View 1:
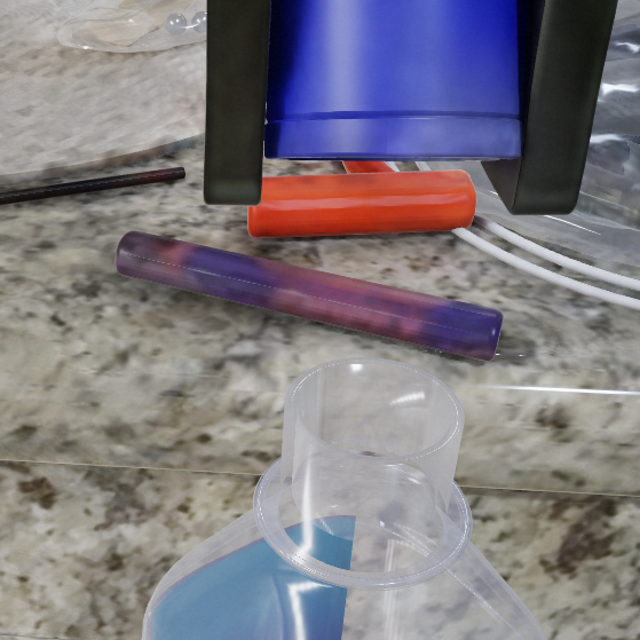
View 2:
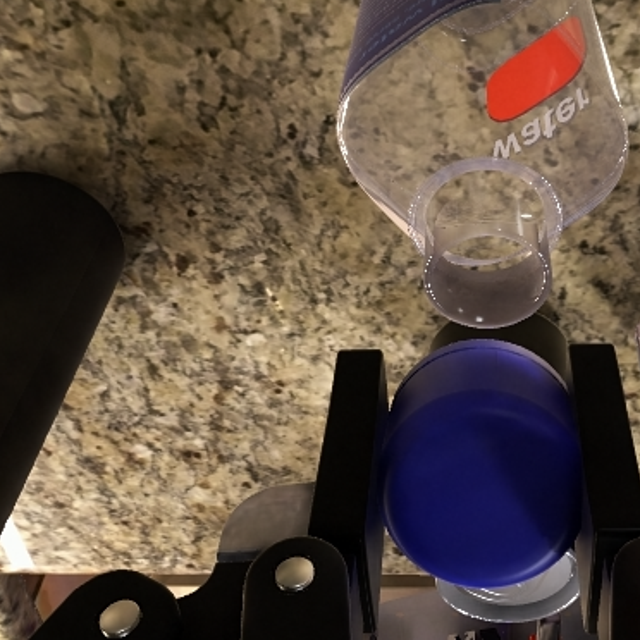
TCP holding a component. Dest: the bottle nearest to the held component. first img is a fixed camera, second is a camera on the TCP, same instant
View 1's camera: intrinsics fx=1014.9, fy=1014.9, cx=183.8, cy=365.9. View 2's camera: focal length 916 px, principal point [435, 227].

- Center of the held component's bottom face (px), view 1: [390, 159]
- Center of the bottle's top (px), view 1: [373, 407]
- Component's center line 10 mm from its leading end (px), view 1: [394, 73]
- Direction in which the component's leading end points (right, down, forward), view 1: [-0.01, 0.98, 0.18]
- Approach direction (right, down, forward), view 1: [0.01, 0.81, 0.58]
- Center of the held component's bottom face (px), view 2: [482, 428]
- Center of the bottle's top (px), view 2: [487, 280]
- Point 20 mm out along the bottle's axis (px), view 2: [490, 353]
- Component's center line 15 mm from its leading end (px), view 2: [482, 471]
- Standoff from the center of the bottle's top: 0.038 m
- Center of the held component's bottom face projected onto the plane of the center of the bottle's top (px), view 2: [478, 279]
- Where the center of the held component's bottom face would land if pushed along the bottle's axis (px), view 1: [361, 404]
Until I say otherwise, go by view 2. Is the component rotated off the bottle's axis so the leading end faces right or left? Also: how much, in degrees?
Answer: 1° right
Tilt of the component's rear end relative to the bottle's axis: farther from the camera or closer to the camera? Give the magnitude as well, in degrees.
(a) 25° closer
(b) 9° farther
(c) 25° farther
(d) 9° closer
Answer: a
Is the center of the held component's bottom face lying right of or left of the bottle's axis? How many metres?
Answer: 0.002 m left
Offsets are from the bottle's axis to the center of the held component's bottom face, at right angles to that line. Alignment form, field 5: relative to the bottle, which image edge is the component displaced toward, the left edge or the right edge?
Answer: Left edge
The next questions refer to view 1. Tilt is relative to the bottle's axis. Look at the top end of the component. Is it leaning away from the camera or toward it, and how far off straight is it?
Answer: Away from the camera, 25 degrees
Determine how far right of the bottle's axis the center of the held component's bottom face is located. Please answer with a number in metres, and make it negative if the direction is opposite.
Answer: -0.002
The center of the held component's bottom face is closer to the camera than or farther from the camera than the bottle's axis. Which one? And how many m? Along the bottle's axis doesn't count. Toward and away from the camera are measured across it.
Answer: 0.000 m
